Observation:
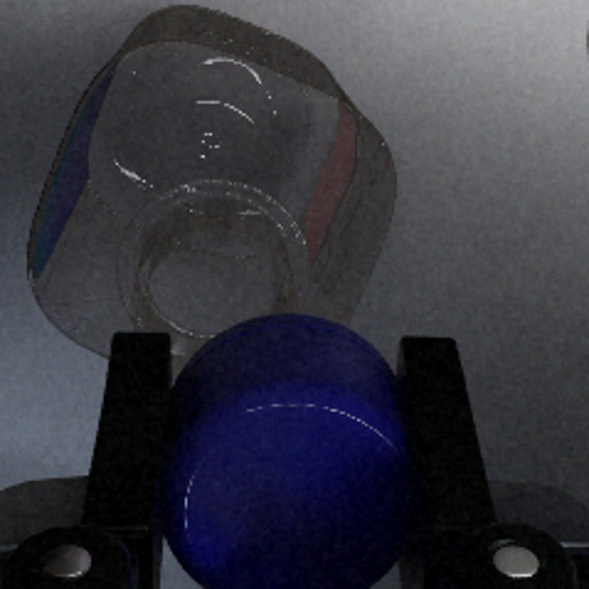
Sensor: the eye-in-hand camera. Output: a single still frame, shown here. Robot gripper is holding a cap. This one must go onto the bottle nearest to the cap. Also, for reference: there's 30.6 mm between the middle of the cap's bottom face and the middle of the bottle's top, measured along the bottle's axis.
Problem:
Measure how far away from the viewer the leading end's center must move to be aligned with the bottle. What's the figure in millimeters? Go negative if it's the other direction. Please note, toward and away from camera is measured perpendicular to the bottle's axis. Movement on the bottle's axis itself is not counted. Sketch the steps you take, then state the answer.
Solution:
Leading end at [286, 423], bottle at [215, 308]
Gap along the axis ≈ 30.6 mm
Pushed straight on, it lands at [275, 347]
Its miss has a component of 44.3 px away from the viewer
Scale that way ≈ 6.21 px/mm
Offset = 44.3 / 6.21 = 7.1 mm
Final answer: -7.1
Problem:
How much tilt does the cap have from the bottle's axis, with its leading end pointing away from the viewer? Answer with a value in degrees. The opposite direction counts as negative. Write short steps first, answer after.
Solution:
If it were straight, the cap would be seen about 23° from end-on
It's seen about 27° from end-on
Its back end leans 27 - 23 = 4° away from the viewer, so its leading end points toward the viewer
Final answer: -4
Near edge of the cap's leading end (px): [278, 312]
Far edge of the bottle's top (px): [221, 386]
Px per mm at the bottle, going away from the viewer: 6.3
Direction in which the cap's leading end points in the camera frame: [-0.11, -0.30, 0.95]
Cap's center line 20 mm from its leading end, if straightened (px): [296, 490]
